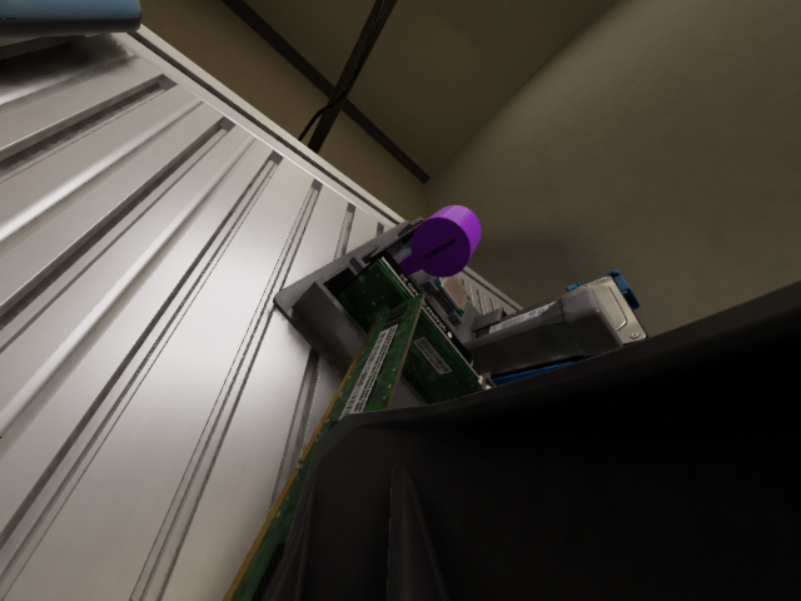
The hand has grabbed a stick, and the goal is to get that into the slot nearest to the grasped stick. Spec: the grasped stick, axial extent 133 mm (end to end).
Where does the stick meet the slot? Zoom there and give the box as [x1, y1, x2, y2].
[240, 210, 520, 490]
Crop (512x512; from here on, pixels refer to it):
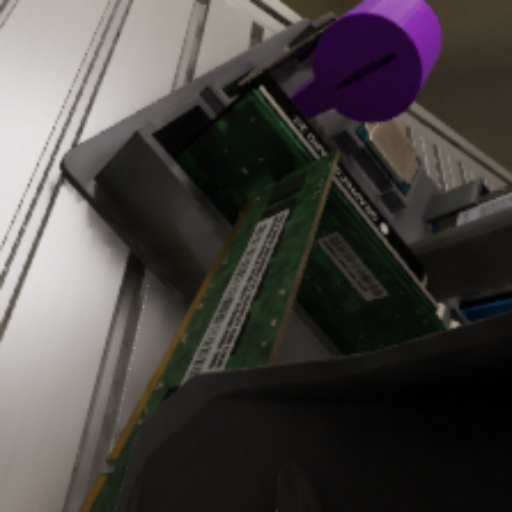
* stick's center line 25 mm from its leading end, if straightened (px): [247, 230]
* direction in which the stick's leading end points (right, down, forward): [0.25, -0.55, 0.79]
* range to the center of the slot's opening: 19.7 cm
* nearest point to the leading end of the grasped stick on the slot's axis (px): [269, 176]
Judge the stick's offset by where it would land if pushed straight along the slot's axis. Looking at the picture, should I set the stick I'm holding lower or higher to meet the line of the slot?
lower
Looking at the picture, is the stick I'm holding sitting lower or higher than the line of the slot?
higher
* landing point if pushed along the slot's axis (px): [381, 68]
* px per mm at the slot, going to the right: 2.2
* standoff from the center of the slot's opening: 89.5 mm
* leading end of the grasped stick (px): [293, 174]
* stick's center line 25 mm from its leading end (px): [265, 237]
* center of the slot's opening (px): [364, 71]
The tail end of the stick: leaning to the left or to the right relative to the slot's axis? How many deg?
11° right
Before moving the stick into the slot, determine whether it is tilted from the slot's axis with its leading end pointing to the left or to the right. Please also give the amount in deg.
11° left
